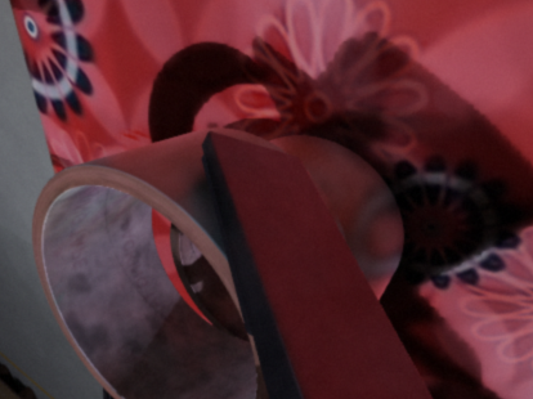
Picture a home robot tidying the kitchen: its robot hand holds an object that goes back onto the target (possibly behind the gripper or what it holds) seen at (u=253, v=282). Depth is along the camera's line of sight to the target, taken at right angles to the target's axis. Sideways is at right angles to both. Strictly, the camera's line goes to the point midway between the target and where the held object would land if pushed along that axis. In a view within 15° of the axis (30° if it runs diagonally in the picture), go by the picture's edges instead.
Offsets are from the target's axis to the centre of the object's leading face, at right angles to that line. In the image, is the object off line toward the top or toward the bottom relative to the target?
Toward the top
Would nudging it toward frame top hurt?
Yes
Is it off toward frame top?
Yes
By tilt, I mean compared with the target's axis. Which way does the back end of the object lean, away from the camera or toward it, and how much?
Toward the camera, 6 degrees.
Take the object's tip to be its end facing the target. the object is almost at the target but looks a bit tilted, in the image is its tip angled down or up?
its tip is angled down.
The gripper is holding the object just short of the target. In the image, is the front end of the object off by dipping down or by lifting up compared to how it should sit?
down
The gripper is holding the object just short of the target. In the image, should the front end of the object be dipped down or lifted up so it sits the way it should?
up
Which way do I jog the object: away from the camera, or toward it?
away
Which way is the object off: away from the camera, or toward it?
toward
